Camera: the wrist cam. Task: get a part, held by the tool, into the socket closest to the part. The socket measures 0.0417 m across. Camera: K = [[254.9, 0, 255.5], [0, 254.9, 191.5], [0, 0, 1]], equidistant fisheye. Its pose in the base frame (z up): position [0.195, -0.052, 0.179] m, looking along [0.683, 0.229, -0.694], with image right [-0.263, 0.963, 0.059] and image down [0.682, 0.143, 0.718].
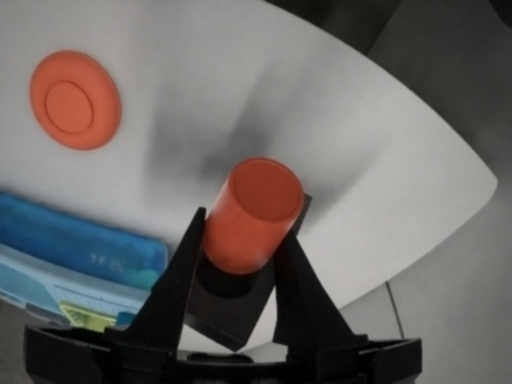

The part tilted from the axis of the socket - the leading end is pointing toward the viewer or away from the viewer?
away

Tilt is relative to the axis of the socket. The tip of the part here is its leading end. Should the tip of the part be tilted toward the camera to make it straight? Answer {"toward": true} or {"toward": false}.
{"toward": true}

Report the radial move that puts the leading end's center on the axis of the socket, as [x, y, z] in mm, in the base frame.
[0.0, -1.3, 4.6]

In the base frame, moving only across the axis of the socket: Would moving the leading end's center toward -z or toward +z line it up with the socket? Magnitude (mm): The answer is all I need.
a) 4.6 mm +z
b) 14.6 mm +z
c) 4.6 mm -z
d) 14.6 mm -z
a

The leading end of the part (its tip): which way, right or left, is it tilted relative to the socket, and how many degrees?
Left, 4°

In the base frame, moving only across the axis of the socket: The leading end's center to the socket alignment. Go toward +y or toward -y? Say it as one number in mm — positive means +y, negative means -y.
-1.3

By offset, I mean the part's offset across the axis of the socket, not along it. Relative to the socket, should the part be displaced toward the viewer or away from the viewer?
Toward the viewer

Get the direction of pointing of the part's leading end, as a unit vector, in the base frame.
[0.98, 0.00, -0.20]
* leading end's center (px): (238, 239)
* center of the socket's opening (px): (227, 267)
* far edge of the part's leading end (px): (249, 210)
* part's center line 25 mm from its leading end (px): (249, 219)
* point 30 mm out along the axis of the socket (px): (237, 243)
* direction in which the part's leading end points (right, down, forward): [-0.27, 0.52, 0.81]
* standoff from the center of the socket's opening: 27.1 mm
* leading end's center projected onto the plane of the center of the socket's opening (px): (229, 261)
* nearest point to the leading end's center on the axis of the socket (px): (235, 245)
